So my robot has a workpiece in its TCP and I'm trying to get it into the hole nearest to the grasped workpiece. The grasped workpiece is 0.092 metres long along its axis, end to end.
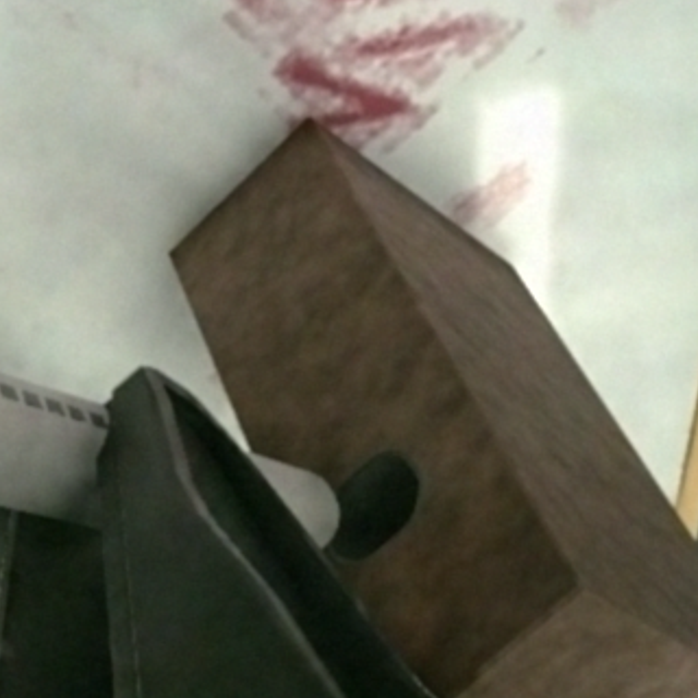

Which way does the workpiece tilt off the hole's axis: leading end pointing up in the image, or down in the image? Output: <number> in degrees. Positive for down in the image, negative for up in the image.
-6
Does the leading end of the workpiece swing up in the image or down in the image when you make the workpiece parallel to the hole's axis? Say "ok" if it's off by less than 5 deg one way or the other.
down
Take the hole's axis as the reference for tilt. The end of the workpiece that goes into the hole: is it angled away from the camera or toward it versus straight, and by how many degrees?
Away from the camera, 12°
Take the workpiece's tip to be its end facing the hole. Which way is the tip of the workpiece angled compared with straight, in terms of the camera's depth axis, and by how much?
Away from the camera, 12°
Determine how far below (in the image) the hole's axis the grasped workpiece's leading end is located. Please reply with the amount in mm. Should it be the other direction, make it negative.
6.1
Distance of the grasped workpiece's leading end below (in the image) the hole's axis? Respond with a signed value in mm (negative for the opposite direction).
6.1
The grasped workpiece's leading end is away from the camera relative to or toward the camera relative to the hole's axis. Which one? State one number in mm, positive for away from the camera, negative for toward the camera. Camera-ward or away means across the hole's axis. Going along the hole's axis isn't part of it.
7.4
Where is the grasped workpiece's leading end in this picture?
(299, 524)
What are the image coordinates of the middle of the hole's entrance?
(372, 507)
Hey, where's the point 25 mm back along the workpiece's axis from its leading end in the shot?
(181, 490)
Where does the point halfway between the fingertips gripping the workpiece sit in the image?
(157, 487)
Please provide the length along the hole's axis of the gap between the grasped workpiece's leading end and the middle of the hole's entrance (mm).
2.5 mm
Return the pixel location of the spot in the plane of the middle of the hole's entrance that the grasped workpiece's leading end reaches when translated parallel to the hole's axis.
(312, 531)
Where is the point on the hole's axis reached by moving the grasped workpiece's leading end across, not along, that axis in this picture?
(359, 500)
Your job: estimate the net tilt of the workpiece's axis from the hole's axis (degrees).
14 deg
